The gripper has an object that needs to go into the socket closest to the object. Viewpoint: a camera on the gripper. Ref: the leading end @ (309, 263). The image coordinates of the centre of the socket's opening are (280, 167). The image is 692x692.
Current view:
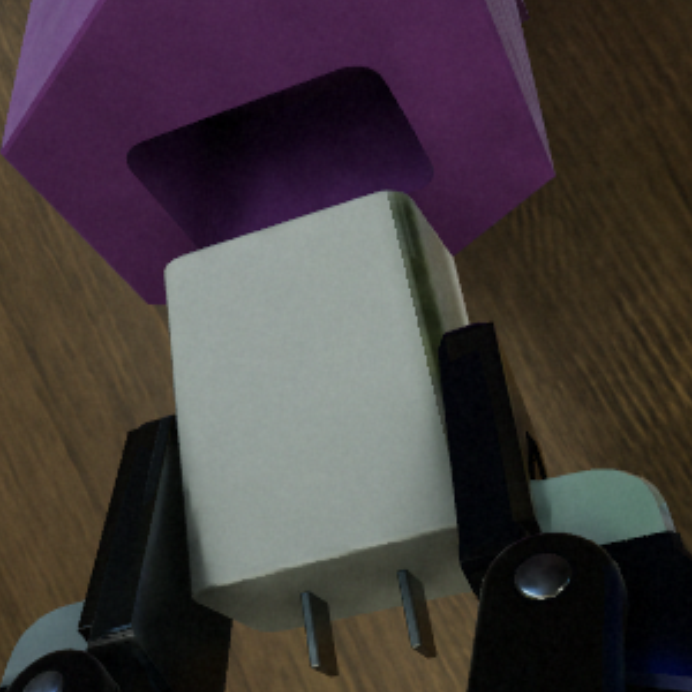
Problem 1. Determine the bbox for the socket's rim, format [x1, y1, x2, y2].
[114, 53, 441, 258]

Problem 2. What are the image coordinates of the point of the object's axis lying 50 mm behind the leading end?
(361, 602)

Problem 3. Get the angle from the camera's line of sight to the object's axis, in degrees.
54 degrees

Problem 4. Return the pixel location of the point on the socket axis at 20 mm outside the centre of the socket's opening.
(282, 266)

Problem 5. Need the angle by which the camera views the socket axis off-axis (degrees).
46 degrees

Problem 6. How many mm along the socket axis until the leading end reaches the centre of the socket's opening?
20.1 mm

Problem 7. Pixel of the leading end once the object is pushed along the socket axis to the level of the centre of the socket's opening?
(306, 163)

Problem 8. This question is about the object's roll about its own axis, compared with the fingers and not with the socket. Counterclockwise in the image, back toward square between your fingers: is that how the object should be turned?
No

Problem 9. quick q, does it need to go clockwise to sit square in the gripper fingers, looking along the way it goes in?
yes

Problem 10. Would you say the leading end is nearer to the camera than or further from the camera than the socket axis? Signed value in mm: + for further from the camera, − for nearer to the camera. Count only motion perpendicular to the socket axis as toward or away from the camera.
-0.6

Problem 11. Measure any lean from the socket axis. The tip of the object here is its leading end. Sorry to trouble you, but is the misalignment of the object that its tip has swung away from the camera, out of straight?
No

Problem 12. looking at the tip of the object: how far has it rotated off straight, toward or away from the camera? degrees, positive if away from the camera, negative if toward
-3°

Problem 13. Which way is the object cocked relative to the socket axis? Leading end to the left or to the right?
left

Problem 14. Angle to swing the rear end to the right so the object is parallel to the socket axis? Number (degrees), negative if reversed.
-6

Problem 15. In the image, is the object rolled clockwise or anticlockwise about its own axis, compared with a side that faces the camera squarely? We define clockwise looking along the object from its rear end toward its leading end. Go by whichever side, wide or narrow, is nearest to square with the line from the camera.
anticlockwise

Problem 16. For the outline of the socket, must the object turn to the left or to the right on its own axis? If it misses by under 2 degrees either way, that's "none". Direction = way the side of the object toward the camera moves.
none
